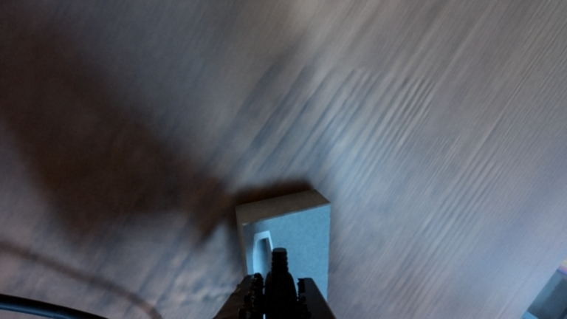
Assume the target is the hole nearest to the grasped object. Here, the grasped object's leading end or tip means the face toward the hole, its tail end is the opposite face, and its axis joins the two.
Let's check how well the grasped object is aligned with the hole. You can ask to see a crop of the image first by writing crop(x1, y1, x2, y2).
crop(200, 129, 390, 319)
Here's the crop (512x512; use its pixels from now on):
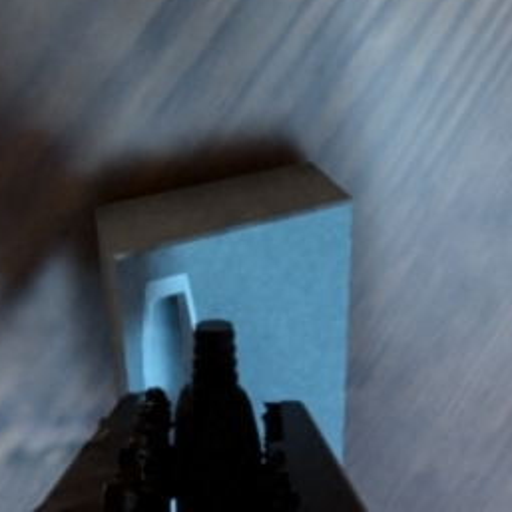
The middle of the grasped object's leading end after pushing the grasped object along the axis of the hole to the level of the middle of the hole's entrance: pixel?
(161, 372)
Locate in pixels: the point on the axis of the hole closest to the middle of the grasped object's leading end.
(213, 495)
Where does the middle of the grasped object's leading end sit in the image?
(198, 464)
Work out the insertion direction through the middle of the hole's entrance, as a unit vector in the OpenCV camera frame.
[-0.36, -0.31, 0.88]
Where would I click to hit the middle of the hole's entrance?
(175, 402)
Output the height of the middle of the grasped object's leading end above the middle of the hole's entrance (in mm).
19 mm
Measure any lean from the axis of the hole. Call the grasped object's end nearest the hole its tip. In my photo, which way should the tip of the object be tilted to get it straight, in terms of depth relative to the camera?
Toward the camera
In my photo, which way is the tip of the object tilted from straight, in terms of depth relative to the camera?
Away from the camera
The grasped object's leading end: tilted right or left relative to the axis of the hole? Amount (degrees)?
left, 6°
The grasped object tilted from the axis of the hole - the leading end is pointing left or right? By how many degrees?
left, 6°
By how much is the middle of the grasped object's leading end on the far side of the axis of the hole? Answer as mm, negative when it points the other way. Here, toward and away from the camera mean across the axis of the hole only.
-7
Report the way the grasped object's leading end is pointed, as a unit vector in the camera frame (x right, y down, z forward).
[-0.34, 0.05, 0.94]
